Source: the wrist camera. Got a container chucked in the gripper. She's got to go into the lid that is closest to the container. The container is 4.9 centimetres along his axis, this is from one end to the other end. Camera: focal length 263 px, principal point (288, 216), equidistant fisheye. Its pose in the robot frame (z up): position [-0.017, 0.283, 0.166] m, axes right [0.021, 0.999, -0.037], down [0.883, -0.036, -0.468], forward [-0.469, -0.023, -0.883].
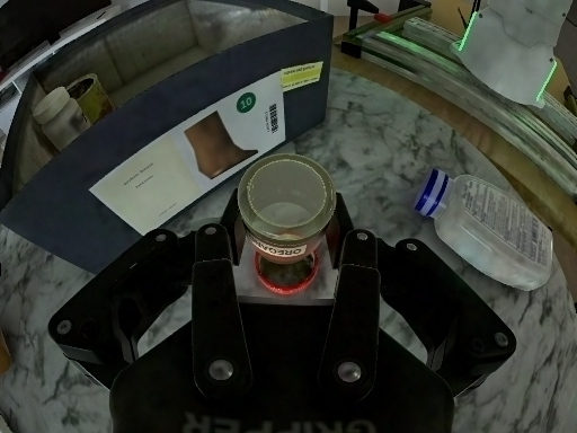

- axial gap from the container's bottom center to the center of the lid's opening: 28 mm
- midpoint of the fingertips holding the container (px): (285, 204)
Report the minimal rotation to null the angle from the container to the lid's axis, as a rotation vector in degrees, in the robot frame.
[4, -3, 0]
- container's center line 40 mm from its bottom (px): (286, 199)
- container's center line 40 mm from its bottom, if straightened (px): (279, 196)
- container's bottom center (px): (284, 231)
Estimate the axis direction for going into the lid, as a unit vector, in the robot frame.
[0.00, 0.00, -1.00]
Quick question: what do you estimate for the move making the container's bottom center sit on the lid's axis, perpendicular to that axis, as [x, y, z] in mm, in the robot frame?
[7.8, -0.3, 0.0]
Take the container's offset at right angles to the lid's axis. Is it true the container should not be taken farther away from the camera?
Yes
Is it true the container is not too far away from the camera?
No
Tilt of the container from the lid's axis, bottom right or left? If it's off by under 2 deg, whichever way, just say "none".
left
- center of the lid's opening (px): (286, 259)
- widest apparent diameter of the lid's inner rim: 59 px
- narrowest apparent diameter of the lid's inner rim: 55 px
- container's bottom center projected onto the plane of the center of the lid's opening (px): (286, 248)
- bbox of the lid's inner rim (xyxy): [257, 232, 315, 287]
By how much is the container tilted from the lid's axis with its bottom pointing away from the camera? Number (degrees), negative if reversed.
+3
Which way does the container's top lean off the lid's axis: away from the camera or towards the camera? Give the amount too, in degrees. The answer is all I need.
towards, 3 deg
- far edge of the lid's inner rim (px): (282, 232)
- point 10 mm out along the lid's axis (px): (285, 254)
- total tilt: 5 deg
